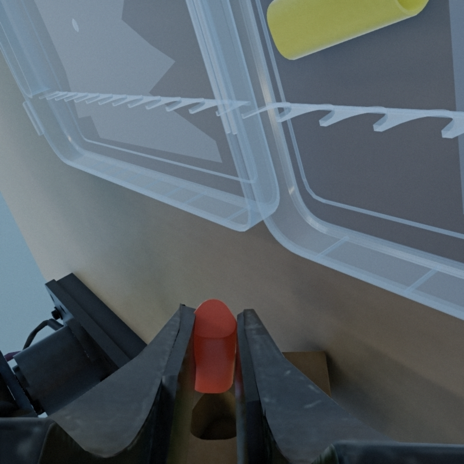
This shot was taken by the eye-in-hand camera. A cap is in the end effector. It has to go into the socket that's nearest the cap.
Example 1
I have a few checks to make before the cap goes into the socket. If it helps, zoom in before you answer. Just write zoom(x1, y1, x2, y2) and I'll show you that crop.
zoom(100, 264, 300, 464)
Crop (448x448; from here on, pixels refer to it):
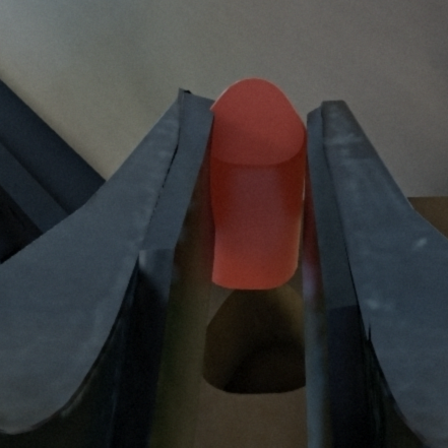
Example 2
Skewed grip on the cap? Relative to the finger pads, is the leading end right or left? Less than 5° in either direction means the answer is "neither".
neither
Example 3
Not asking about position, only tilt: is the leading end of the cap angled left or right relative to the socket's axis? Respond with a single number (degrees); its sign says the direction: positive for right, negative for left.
-5
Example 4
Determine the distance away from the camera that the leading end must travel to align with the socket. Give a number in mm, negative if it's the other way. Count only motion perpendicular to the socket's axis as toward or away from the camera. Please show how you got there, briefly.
Leading end at (249, 249), socket at (261, 339)
Gap along the axis ≈ 16.6 mm
Pushed straight in, it lands at (260, 314)
Its miss has a component of 24.5 px away from the camera
Scale that way ≈ 6.48 px/mm
Offset = 24.5 / 6.48 = 3.8 mm
Final answer: -3.8
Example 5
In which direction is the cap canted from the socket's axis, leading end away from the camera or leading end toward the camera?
away
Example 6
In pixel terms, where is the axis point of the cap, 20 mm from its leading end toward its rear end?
(251, 176)
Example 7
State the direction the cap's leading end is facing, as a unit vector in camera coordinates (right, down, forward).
[-0.04, 0.64, 0.77]
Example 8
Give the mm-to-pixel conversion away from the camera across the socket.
6.6
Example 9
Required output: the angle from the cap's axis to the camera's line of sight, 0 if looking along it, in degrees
25
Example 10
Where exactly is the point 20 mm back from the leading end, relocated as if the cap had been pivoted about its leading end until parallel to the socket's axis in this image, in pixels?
(233, 158)
